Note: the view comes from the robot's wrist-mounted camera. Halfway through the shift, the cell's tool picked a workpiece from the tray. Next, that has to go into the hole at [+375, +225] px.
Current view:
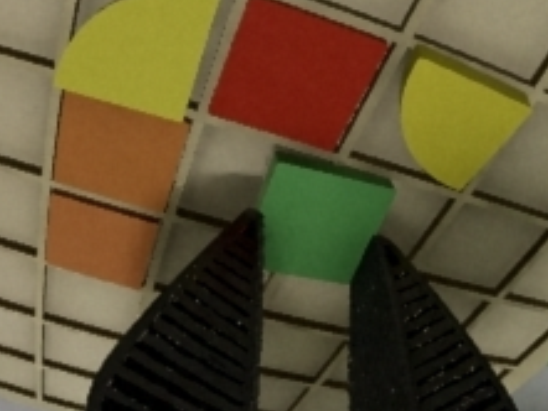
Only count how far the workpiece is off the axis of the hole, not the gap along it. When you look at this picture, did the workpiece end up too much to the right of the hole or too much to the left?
left

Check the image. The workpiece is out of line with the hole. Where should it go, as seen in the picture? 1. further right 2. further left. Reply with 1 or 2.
1

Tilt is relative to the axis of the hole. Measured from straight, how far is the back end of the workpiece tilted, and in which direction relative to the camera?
8°, toward the camera

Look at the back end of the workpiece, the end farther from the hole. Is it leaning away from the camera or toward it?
Toward it

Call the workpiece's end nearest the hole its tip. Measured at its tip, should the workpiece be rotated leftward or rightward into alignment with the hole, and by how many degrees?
Rightward, 10°

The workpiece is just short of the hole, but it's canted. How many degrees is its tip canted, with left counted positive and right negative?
+10°

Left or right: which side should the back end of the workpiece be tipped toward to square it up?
Left

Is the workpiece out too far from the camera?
No

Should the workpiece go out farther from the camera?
Yes

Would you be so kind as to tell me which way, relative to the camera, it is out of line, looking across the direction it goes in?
Toward the camera
